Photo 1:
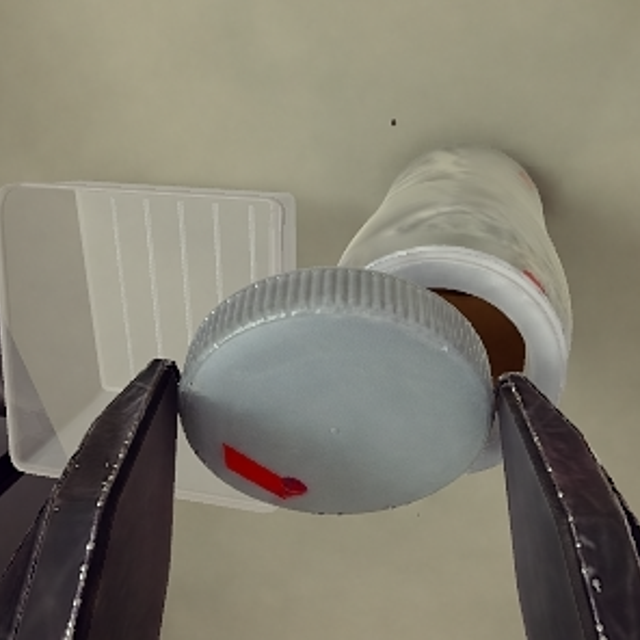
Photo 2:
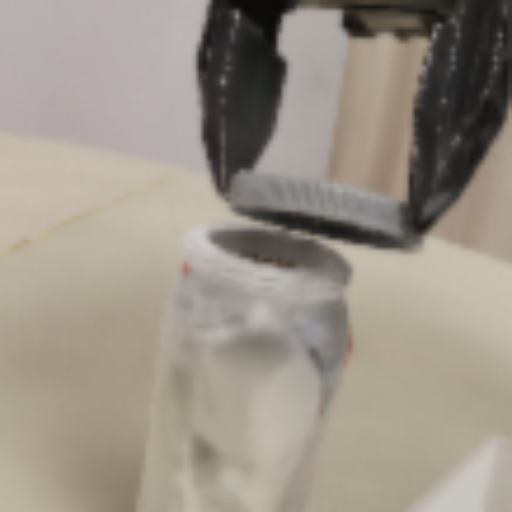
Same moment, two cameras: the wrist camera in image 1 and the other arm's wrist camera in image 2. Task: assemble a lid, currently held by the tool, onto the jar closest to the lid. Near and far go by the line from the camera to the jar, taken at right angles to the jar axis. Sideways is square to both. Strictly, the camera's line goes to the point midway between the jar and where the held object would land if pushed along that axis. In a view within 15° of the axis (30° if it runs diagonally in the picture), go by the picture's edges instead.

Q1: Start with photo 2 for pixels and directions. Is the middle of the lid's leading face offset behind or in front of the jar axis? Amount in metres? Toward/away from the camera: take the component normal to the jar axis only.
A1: in front, 0.0088 m
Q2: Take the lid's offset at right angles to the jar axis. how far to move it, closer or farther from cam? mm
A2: farther, 8.8 mm
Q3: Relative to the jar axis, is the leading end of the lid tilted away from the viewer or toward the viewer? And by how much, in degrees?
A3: toward, 20°
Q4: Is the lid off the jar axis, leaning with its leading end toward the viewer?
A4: yes
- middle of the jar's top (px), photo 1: (434, 375)
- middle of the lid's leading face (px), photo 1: (336, 386)
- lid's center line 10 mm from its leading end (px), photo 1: (334, 433)
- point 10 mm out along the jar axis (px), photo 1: (430, 404)
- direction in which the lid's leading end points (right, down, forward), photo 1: [0.04, -0.62, 0.78]
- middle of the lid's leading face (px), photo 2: (325, 228)
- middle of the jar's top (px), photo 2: (270, 245)
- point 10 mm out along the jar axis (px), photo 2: (276, 211)
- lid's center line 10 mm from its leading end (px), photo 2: (330, 192)
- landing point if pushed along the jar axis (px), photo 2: (317, 266)
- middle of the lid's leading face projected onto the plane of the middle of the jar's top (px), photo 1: (349, 358)
